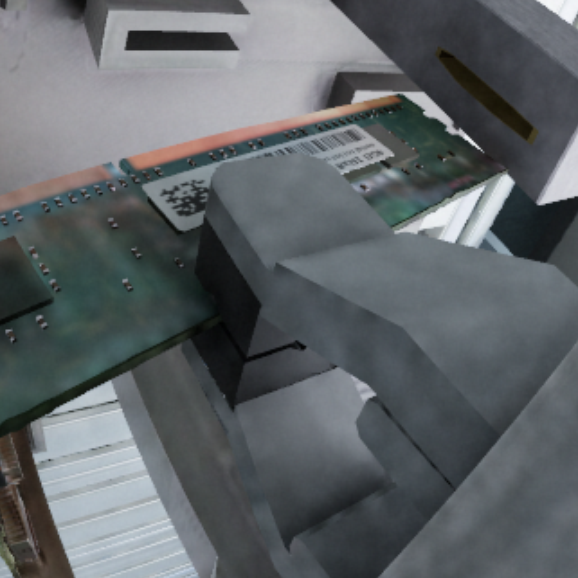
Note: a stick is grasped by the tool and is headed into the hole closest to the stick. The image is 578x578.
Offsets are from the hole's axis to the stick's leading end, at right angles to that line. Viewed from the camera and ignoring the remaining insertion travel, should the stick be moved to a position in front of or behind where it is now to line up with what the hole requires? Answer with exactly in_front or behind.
in_front

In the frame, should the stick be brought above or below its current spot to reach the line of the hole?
Above

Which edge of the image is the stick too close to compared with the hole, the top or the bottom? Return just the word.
bottom

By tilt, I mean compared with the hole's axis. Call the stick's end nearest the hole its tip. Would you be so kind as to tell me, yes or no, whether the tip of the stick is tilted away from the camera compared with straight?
Yes

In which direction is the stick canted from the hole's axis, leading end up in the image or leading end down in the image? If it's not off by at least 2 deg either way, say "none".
Up
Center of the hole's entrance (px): (481, 92)
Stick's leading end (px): (451, 132)
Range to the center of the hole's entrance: 13.8 cm
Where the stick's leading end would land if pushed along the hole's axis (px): (469, 130)
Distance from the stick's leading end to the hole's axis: 10 mm
